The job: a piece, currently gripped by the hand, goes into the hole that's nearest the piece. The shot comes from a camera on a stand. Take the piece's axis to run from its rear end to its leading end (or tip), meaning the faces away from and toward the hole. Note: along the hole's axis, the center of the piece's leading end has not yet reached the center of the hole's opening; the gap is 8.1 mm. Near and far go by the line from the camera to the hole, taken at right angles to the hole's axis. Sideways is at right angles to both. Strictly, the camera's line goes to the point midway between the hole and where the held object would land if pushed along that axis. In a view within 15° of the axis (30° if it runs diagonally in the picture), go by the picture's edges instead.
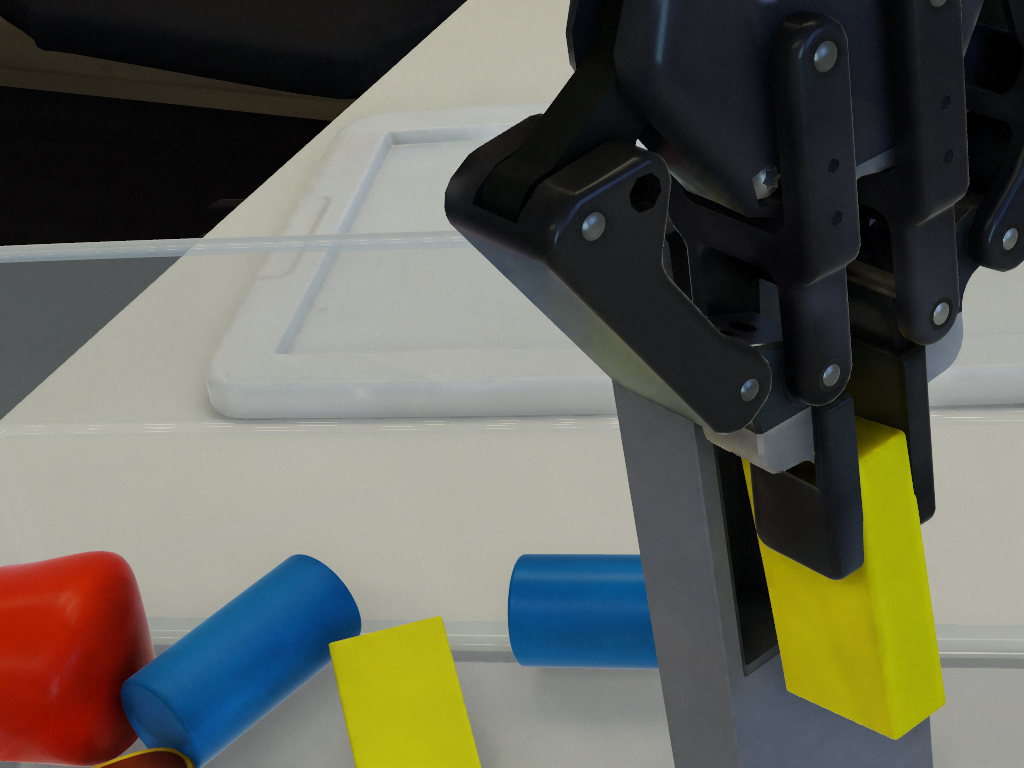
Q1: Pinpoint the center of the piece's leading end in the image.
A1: (787,546)

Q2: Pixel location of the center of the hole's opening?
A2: (764,518)

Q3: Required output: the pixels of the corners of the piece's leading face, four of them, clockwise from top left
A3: (733,427), (789,393), (837,655), (785,692)

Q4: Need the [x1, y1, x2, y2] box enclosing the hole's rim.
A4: [711, 359, 812, 667]

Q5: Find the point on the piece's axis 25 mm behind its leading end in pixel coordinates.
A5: (884,585)

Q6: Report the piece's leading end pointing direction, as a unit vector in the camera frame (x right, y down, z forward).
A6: [-0.60, -0.22, 0.77]

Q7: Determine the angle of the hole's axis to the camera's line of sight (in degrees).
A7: 53°

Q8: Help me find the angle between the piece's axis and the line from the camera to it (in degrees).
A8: 49°

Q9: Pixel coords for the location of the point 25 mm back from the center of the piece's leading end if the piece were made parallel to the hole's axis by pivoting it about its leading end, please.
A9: (886,600)

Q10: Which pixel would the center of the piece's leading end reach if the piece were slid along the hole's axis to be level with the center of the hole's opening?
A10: (757,530)

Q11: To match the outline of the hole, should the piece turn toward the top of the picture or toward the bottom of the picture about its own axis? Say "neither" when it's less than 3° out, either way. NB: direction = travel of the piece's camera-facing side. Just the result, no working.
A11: neither

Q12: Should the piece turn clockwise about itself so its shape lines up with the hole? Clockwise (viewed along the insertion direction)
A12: No

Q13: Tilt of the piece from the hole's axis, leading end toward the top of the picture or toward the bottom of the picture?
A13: Down

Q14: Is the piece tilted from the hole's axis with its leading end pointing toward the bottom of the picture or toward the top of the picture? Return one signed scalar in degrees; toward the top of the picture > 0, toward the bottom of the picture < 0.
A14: -5

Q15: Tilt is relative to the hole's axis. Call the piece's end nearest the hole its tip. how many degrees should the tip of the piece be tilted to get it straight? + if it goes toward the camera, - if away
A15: +6°
